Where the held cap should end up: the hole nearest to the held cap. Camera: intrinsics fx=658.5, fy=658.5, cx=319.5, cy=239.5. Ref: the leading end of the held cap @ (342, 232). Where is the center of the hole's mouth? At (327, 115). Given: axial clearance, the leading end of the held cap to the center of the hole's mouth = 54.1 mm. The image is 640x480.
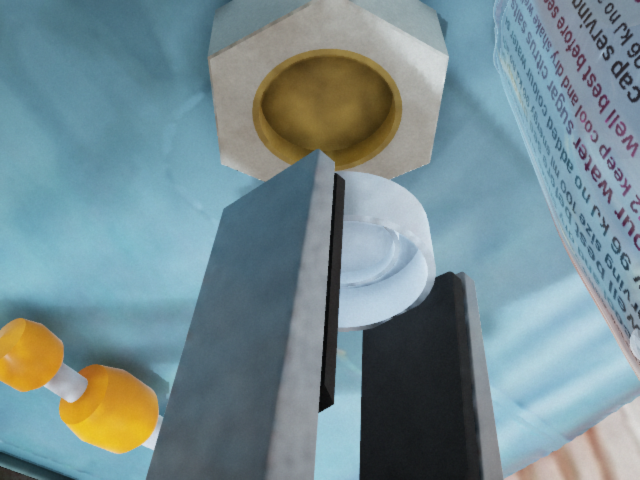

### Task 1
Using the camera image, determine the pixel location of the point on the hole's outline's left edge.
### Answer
(259, 119)
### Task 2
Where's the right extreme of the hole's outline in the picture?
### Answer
(395, 110)
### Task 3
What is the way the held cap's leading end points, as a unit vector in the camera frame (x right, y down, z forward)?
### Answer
[-0.01, -0.73, 0.68]
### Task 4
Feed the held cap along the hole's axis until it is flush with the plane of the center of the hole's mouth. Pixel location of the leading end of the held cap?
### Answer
(332, 78)
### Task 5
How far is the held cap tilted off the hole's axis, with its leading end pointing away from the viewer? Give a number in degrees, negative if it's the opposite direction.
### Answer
0
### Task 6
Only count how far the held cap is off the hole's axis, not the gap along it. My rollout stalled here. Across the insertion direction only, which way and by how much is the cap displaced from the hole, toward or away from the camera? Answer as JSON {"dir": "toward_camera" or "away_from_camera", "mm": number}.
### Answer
{"dir": "toward_camera", "mm": 11.3}
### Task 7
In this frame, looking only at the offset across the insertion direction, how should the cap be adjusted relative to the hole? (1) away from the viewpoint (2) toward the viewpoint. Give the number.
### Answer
1
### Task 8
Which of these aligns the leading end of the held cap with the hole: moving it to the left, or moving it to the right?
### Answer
left
